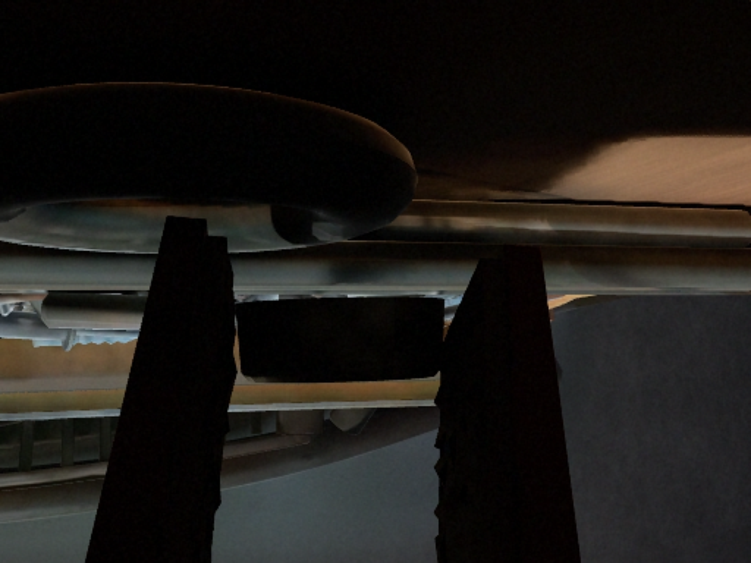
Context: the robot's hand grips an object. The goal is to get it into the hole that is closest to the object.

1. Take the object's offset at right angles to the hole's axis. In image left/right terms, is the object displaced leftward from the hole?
No
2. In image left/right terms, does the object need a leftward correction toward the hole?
Yes
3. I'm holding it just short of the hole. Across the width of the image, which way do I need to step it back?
To the left.
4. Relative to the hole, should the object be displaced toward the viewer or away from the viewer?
Toward the viewer
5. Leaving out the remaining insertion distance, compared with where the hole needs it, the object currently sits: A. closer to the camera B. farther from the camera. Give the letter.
B
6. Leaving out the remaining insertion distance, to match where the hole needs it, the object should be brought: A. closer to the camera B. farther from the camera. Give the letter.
A
